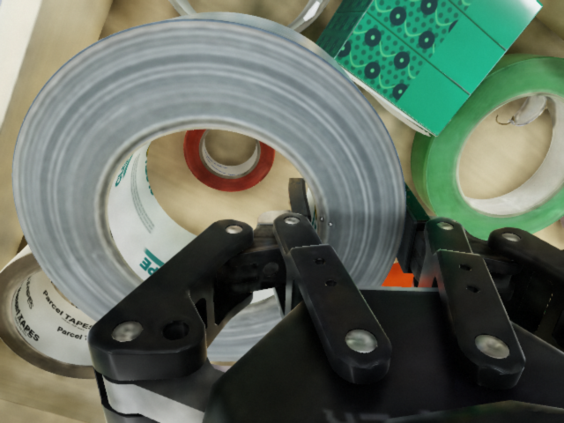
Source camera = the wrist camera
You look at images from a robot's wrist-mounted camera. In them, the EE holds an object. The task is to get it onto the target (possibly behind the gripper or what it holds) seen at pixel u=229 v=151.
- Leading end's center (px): [228, 176]
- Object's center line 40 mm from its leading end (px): [216, 218]
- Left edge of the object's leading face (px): [76, 154]
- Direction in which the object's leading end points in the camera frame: [0.00, -0.48, 0.88]
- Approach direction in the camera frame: [-0.08, -0.45, 0.89]
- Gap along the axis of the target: 49 mm
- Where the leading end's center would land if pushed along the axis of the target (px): [231, 144]

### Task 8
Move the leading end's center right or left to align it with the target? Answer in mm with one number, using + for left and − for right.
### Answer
1

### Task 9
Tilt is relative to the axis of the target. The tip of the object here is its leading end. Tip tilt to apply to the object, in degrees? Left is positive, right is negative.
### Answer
+4°

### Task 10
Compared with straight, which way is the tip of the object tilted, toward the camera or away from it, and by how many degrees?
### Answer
Toward the camera, 3°

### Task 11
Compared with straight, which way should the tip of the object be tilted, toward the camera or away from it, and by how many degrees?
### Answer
Away from the camera, 3°

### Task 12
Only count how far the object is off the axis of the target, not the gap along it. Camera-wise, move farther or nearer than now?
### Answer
Farther

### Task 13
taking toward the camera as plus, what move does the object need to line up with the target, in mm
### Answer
-4 mm
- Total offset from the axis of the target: 4 mm
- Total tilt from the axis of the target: 5°
